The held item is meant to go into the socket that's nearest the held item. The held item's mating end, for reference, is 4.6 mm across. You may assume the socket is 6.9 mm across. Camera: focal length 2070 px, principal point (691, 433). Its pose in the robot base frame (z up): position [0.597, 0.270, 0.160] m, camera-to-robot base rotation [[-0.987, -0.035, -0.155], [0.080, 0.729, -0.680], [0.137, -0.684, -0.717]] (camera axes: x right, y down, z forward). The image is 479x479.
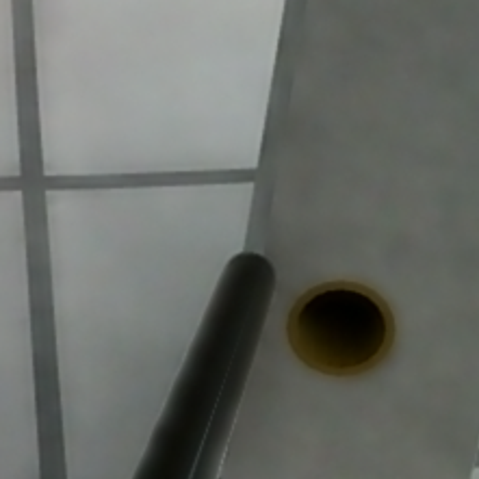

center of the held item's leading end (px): (251, 271)
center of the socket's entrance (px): (341, 329)
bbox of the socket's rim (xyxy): [296, 289, 386, 368]
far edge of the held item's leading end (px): (251, 296)
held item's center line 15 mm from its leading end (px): (217, 364)
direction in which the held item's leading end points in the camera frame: [-0.03, -0.48, 0.87]
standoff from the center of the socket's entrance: 5.8 mm
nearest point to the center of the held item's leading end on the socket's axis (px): (341, 363)
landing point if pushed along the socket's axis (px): (253, 239)
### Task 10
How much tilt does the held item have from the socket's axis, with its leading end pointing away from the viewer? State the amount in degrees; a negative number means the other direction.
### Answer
1
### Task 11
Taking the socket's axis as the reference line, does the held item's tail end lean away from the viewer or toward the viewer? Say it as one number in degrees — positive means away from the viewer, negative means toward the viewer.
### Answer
-1
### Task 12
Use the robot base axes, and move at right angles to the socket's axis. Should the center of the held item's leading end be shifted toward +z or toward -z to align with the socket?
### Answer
-z
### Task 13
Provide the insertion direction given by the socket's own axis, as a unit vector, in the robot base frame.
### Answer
[0.03, -0.96, -0.29]
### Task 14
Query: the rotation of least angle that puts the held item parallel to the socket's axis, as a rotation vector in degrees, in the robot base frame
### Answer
[-1, -2, 7]
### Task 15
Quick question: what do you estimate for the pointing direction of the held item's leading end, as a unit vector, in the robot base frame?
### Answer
[-0.09, -0.95, -0.30]
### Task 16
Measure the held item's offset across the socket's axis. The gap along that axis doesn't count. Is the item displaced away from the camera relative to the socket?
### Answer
No
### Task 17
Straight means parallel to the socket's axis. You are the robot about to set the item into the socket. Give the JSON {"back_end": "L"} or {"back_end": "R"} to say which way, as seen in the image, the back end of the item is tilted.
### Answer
{"back_end": "L"}
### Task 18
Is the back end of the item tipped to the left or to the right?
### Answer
left
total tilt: 7 deg
